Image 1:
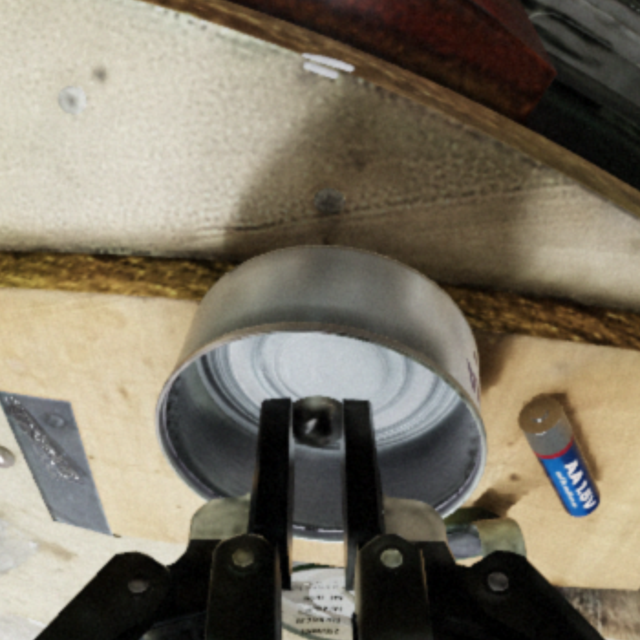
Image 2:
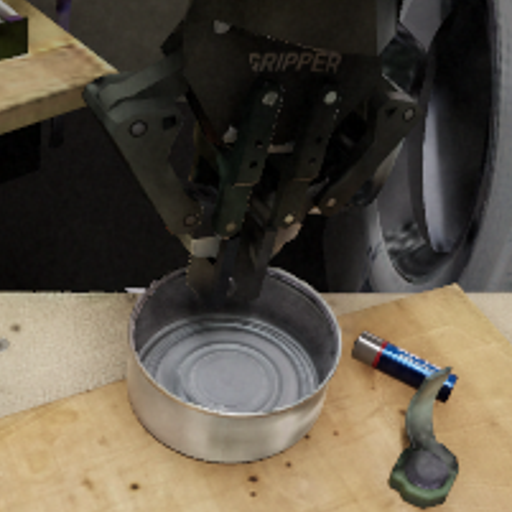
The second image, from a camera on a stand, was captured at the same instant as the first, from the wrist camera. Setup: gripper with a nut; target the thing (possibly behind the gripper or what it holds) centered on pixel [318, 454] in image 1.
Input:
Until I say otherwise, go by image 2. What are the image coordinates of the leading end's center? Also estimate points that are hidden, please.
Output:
(218, 287)
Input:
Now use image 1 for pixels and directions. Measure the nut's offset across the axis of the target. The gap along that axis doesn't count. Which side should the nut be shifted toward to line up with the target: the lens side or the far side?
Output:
the far side
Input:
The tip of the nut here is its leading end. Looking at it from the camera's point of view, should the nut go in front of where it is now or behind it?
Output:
behind
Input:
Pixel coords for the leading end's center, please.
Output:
(317, 417)
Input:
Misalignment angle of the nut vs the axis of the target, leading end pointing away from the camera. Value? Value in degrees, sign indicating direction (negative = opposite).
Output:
+2
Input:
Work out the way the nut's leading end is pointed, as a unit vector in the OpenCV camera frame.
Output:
[-0.03, -0.77, 0.64]
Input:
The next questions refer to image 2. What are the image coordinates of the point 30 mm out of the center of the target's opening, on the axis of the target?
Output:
(249, 279)
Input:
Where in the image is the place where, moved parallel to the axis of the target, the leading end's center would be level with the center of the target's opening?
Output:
(217, 296)
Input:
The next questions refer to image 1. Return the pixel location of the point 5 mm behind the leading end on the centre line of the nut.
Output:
(317, 433)
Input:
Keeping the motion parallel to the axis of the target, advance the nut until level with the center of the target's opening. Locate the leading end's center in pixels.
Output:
(320, 400)
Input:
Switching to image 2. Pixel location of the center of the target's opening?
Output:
(238, 331)
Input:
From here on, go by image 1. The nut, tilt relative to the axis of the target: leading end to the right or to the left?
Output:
left
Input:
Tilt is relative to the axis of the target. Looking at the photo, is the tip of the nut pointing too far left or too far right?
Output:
It's pointing too far left.
